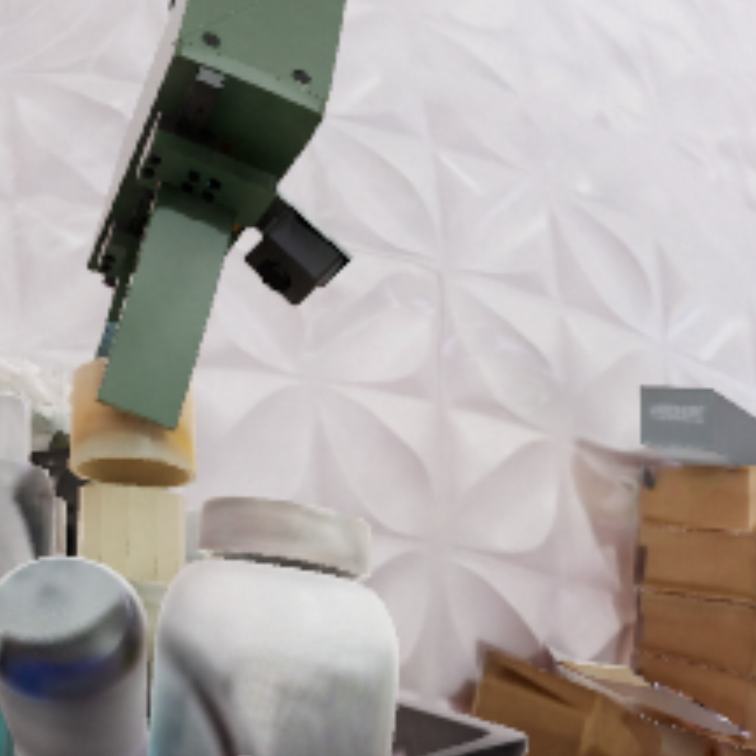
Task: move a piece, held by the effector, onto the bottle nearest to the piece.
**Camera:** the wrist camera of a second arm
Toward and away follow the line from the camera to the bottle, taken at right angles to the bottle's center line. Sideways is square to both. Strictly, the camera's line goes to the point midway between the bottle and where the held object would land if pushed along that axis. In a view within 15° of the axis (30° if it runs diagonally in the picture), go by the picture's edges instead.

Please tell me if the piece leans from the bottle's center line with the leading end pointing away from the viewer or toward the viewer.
Toward

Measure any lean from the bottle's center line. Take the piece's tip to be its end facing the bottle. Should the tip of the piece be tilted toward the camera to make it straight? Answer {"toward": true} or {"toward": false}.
{"toward": false}

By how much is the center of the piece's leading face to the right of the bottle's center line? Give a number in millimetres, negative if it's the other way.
0

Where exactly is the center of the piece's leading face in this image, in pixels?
[133, 473]

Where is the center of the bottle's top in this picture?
[133, 492]

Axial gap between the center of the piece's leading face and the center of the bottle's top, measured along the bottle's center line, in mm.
5 mm

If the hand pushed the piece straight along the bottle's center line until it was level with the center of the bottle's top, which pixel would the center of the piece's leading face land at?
[132, 490]

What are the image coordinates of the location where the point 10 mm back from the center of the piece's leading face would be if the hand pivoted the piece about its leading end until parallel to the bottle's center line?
[133, 442]
